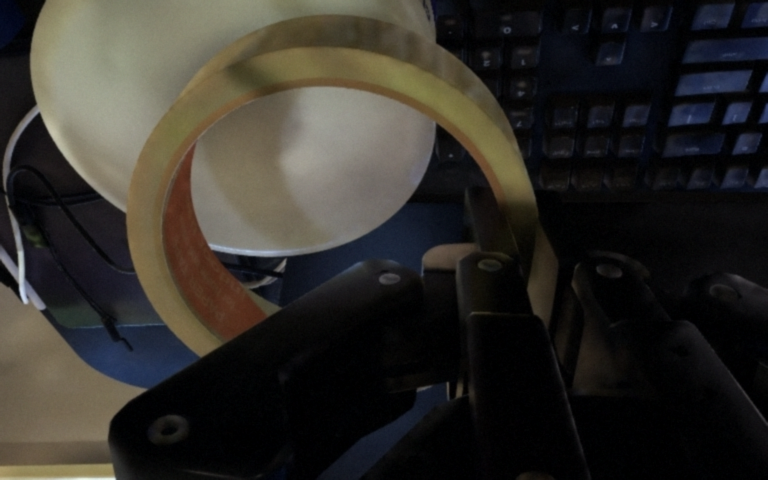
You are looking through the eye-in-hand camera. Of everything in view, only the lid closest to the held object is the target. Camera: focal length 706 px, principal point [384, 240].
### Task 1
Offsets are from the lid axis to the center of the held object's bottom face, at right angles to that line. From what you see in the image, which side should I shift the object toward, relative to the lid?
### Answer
The left

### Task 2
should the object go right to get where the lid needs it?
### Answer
no

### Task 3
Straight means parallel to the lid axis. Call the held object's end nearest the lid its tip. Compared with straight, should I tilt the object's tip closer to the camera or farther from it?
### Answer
Closer to the camera.

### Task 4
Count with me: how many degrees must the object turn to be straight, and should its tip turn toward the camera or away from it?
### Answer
16 degrees, toward the camera.

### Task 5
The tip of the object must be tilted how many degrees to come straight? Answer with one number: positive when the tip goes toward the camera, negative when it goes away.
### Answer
+16°

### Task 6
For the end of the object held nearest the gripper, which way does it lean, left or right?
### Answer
left

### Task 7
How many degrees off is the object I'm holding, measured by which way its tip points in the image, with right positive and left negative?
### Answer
3°

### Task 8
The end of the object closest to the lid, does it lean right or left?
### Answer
It leans right.
